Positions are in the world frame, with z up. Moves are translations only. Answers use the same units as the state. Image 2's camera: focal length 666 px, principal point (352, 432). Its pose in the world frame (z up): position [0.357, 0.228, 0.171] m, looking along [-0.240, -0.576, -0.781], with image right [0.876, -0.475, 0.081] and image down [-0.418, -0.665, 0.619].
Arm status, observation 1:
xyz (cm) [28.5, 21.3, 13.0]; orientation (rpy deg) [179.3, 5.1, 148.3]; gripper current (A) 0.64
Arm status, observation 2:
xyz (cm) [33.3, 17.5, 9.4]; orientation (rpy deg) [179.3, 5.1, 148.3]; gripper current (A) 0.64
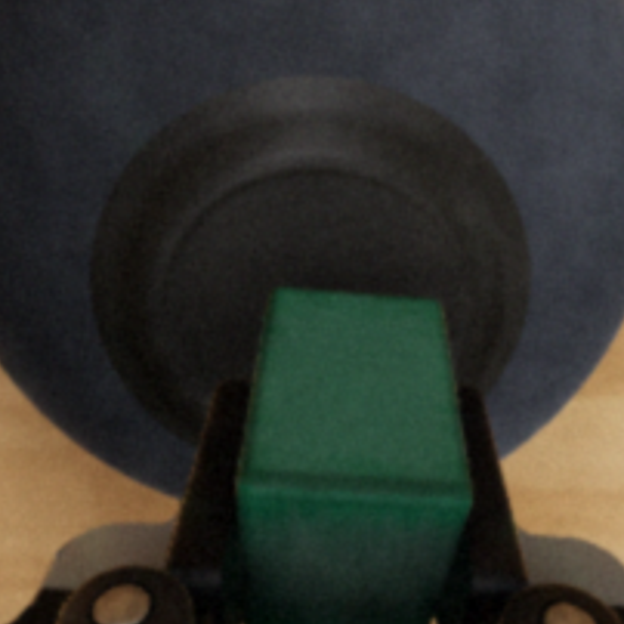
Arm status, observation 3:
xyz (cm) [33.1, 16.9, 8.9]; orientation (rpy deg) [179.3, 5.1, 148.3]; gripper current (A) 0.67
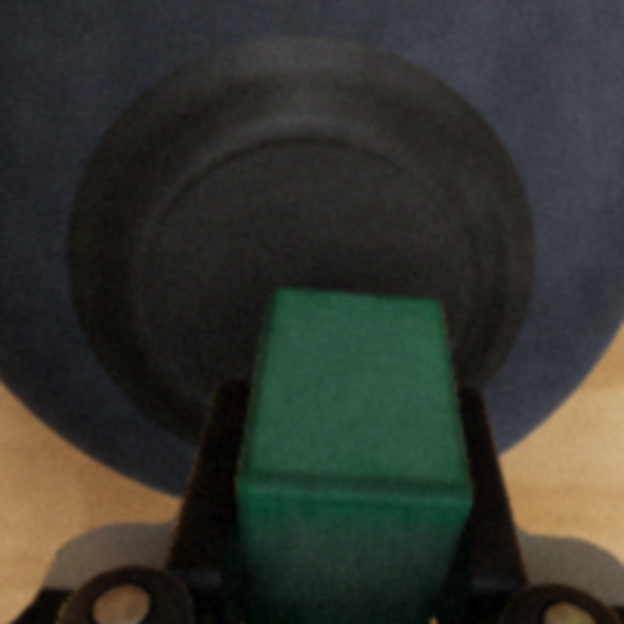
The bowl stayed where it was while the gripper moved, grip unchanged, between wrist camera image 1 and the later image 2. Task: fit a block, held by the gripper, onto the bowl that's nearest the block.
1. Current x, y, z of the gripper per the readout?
[33.1, 16.9, 8.9]
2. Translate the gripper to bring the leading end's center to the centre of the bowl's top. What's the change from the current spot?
[-0.1, 0.9, -1.2]
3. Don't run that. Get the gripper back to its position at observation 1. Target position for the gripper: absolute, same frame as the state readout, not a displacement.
[28.5, 21.3, 13.0]
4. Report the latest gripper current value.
0.67 A
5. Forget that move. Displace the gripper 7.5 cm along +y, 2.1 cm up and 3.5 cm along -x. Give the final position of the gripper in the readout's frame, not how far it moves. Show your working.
Now at [33.1, 16.9, 8.9]
Move by [-3.5, 7.5, 2.1]
x: 33.1 - 3.5 = 29.6
y: 16.9 + 7.5 = 24.4
z: 8.9 + 2.1 = 11.0
Final answer: [29.6, 24.4, 11.0]
